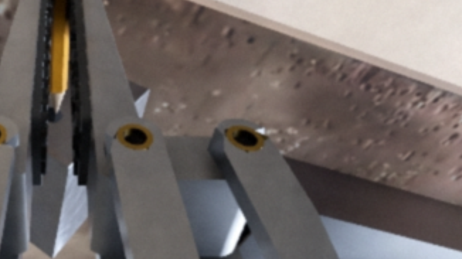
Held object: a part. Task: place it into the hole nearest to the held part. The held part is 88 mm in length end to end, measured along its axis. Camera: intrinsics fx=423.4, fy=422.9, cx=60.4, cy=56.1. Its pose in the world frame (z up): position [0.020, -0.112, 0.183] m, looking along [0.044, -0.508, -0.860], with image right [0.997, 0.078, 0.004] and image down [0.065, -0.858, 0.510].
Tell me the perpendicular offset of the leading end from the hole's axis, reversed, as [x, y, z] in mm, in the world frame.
[-2.4, 0.1, -2.5]

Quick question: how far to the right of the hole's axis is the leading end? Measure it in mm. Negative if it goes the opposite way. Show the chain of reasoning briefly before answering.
Leading end at (56, 113), hole at (49, 114)
Gap along the axis ≈ 2.8 mm
Pushed straight in, it lands at (55, 118)
Its miss has a component of 6.4 px right
Scale that way ≈ 2.46 px/mm
Offset = 6.4 / 2.46 = 2.6 mm
Answer: 2.6

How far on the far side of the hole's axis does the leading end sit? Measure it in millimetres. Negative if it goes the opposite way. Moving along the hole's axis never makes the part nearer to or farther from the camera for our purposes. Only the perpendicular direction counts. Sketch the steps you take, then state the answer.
Leading end at (56, 113), hole at (49, 114)
Gap along the axis ≈ 2.8 mm
Pushed straight in, it lands at (55, 118)
Its miss has a component of 3.6 px to the near side
Scale that way ≈ 1.54 px/mm
Offset = 3.6 / 1.54 = 2.3 mm
Answer: -2.3

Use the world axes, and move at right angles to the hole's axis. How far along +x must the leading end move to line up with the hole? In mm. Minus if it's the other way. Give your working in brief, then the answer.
Move right ≈ -2.6 mm, along [1.00, -0.04, 0.08]
Move to the far side ≈ 2.4 mm, along [0.08, 0.00, -1.00]
x: -2.6 × 1.0 + 2.4 × 0.08 = -2.4 mm
Answer: -2.4

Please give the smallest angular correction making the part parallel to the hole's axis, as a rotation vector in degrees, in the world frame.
[2, 0, -5]

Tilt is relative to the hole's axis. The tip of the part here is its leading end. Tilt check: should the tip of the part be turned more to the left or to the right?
left

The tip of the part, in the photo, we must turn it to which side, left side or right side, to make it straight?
left

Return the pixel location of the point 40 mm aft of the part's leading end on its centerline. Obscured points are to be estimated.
(59, 22)

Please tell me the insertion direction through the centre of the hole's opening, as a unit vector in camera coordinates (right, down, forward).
[-0.12, 0.85, 0.51]

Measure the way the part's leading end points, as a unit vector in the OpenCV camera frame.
[-0.03, 0.87, 0.48]

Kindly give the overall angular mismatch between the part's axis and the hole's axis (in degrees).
5°
